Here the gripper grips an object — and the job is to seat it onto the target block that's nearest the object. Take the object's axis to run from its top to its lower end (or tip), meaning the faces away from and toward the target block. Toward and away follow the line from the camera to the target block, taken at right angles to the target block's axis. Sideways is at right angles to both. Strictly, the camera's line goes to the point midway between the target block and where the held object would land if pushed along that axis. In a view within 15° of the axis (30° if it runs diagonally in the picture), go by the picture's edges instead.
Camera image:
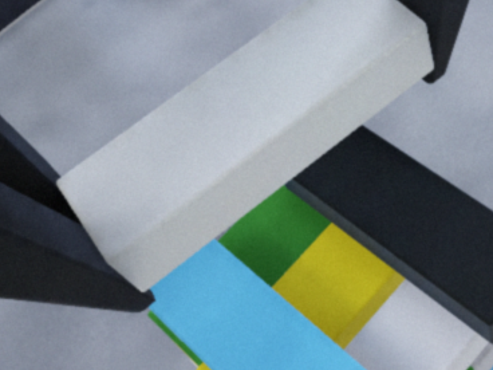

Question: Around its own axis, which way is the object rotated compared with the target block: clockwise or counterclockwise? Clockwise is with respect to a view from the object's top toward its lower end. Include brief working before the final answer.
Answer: Across its lower end, its midline runs from x=116, y=254 to x=400, y=39
Matched to the target block, that would run from x=131, y=273 to x=382, y=26
So it's rolled about 9° clockwise
Answer: clockwise
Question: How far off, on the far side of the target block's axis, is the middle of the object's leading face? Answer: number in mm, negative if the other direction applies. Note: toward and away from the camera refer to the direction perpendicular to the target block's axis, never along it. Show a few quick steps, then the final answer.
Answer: Lower end at x=264, y=142, target block at x=329, y=280
Gap along the axis ≈ 38.2 mm
Pushed straight on, it lands at x=327, y=253
Its miss has a component of 24.2 px away from the camera
Scale that way ≈ 4.86 px/mm
Offset = 24.2 / 4.86 = 5.0 mm
Answer: +5.0
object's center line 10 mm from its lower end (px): x=241, y=101
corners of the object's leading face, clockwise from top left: x=91, y=216, x=367, y=12, x=436, y=69, x=143, y=295
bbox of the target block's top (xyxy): [265, 220, 395, 346]
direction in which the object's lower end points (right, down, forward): [0.20, 0.51, 0.84]
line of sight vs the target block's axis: 27 deg
